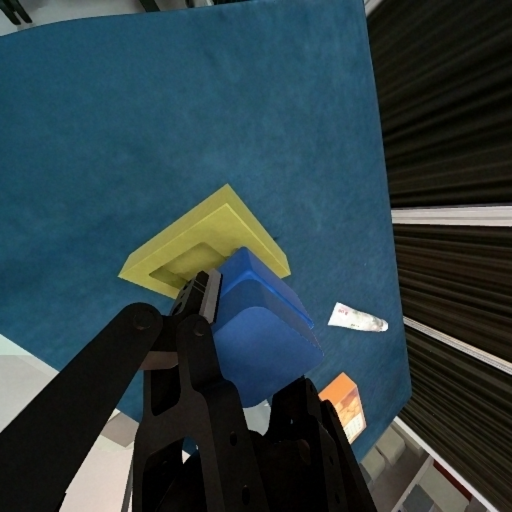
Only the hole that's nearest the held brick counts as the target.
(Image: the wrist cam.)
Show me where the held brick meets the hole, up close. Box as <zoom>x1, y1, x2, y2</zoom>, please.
<zoom>110, 110, 420, 420</zoom>
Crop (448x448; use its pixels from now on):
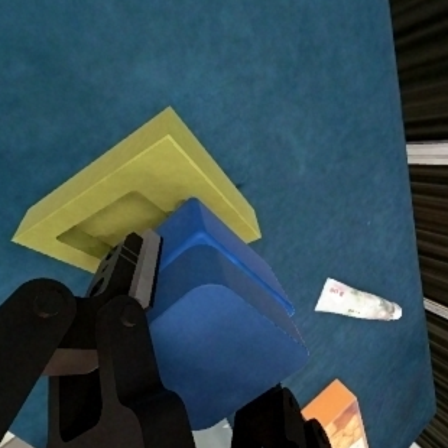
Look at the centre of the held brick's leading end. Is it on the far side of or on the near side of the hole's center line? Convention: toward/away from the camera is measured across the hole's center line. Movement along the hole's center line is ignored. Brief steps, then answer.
Leading end at [191, 272], hole at [136, 242]
Gap along the axis ≈ 27.7 mm
Pushed straight in, it lands at [190, 230]
Its miss has a component of 13.4 px to the near side
Scale that way ≈ 0.93 px/mm
Offset = 13.4 / 0.93 = 14.4 mm
Final answer: near side
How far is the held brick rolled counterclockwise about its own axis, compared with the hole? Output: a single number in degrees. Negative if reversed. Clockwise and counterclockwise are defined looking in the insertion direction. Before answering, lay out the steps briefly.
Across its leading end, its midline runs from [151, 306] to [236, 234]
Matched to the hole, that would run from [146, 303] to [240, 238]
So it's rolled about 7° counterclockwise
Final answer: 7
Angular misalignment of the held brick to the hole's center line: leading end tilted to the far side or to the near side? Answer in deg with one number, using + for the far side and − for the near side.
23
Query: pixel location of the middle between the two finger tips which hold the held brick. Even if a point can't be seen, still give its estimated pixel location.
[196, 285]
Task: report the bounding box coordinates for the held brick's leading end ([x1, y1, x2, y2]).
[102, 193, 271, 330]
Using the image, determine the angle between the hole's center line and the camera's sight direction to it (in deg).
57
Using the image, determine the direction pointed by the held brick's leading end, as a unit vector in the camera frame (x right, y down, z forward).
[-0.16, -0.43, 0.89]
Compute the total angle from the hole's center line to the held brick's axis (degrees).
23
